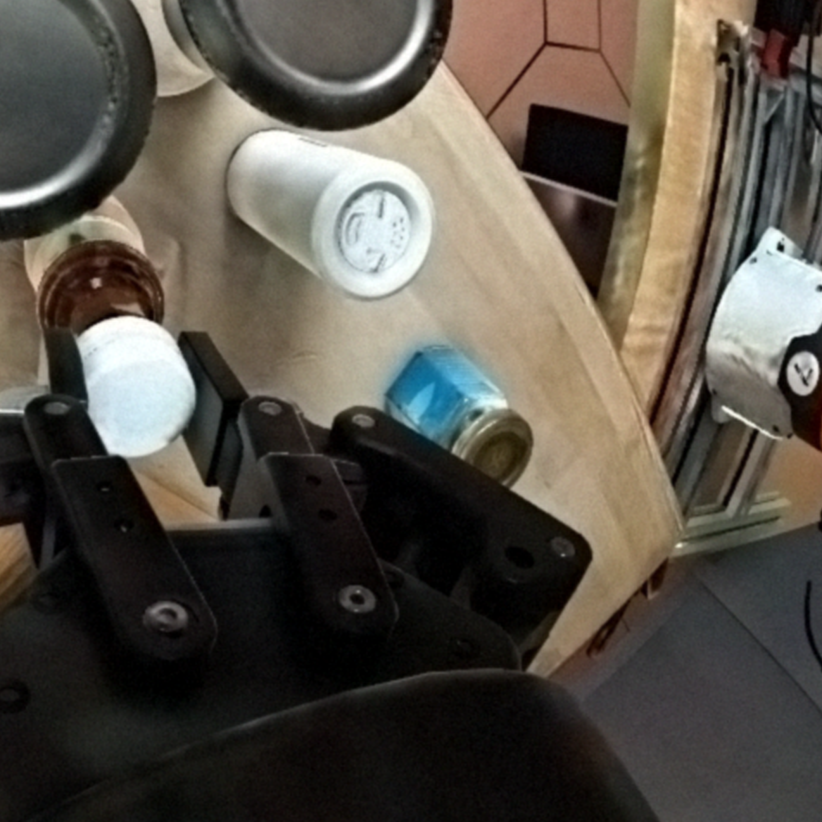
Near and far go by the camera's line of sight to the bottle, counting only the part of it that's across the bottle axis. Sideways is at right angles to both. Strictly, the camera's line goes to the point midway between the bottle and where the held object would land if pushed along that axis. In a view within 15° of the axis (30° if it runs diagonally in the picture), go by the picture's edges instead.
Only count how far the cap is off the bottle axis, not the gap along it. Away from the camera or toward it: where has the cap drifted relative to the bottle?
Toward it

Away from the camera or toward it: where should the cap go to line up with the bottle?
Away from it

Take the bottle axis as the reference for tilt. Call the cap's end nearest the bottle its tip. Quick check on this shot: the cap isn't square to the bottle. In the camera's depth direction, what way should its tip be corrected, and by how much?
Away from the camera, 5°
